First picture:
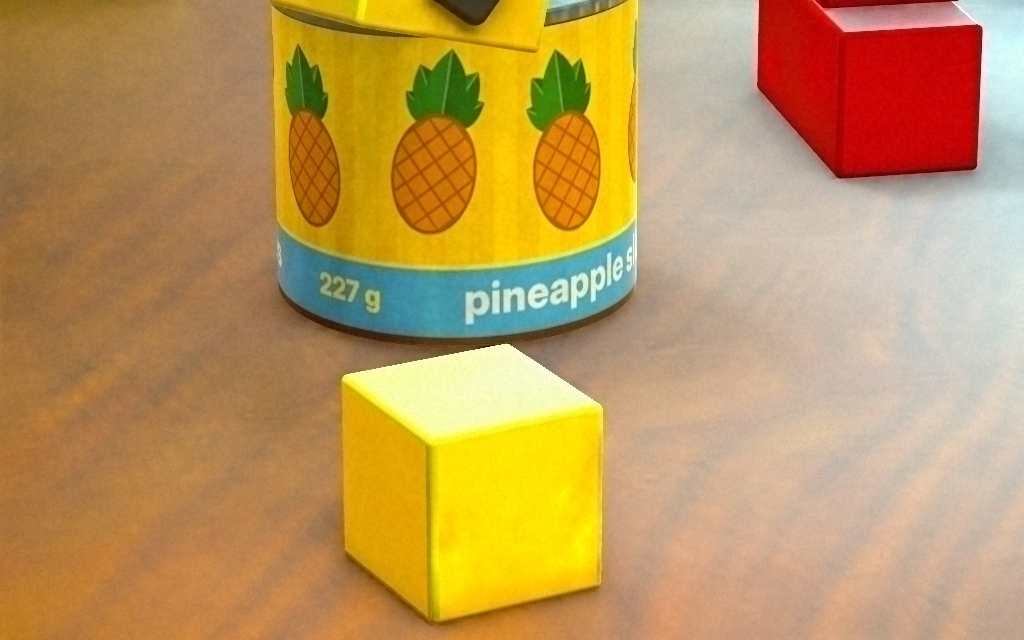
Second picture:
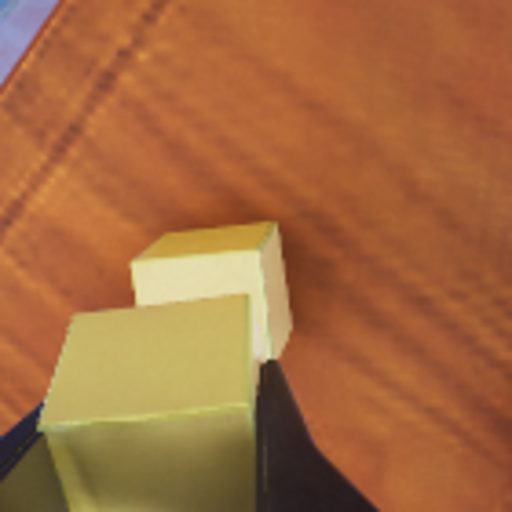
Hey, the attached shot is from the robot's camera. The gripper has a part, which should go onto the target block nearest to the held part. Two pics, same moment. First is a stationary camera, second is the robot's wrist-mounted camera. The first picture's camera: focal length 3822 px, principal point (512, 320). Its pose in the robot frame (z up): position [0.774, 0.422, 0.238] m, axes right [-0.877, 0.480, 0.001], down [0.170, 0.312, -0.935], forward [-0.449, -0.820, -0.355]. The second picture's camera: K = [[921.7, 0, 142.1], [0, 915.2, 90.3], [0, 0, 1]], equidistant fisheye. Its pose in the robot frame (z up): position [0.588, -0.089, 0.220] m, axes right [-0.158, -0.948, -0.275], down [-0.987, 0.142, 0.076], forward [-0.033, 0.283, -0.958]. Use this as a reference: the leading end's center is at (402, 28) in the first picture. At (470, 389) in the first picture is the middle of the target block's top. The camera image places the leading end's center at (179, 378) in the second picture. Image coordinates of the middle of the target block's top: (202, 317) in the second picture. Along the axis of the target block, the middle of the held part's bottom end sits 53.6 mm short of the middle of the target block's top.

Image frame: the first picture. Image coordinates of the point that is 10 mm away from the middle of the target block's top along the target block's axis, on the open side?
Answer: (470, 325)
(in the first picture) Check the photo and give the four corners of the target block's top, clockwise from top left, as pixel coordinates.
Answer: (337, 374), (508, 340), (606, 404), (429, 441)
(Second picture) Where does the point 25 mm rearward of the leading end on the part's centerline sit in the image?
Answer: (168, 480)
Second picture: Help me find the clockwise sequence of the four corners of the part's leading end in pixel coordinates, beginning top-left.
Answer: (71, 312), (250, 287), (280, 436), (116, 455)
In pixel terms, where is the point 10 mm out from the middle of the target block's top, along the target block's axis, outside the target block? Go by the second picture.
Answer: (191, 331)
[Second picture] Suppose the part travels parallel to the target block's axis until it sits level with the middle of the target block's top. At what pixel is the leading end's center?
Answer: (238, 287)
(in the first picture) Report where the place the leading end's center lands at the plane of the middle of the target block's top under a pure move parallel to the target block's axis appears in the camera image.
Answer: (405, 376)
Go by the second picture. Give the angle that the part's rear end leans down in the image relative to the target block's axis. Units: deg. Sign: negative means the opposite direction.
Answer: 14.1
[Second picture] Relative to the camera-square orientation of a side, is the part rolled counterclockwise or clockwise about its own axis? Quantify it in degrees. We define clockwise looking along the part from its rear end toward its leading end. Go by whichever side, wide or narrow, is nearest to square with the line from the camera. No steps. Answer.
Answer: counterclockwise, 16.5°
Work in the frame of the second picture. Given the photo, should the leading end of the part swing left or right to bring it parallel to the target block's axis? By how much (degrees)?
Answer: right, 9.8°
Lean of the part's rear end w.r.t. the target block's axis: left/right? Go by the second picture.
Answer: right
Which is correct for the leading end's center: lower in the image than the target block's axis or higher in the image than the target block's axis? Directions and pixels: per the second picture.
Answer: higher
